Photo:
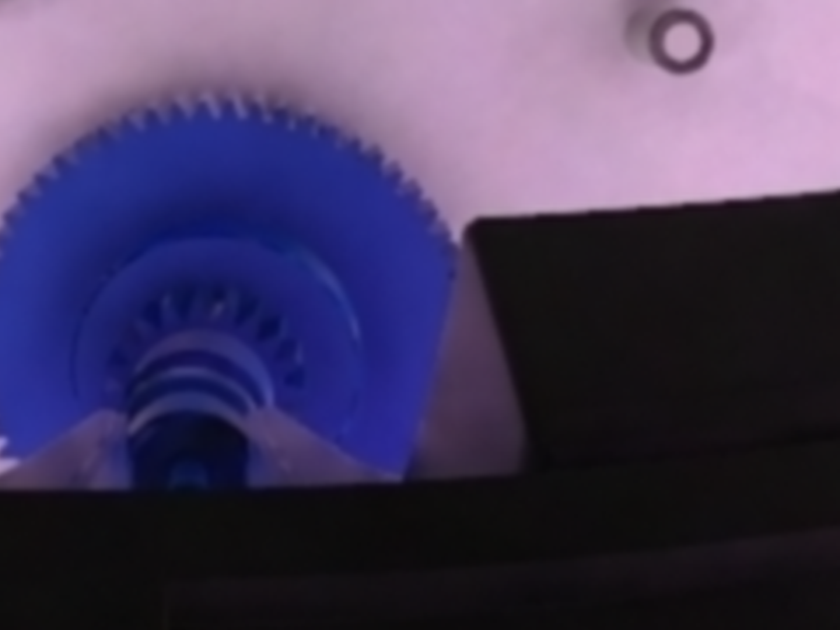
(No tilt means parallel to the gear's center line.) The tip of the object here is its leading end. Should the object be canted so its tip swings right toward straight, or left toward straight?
Right
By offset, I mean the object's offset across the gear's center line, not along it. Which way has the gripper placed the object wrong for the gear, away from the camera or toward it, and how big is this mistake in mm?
Away from the camera, 0.9 mm.
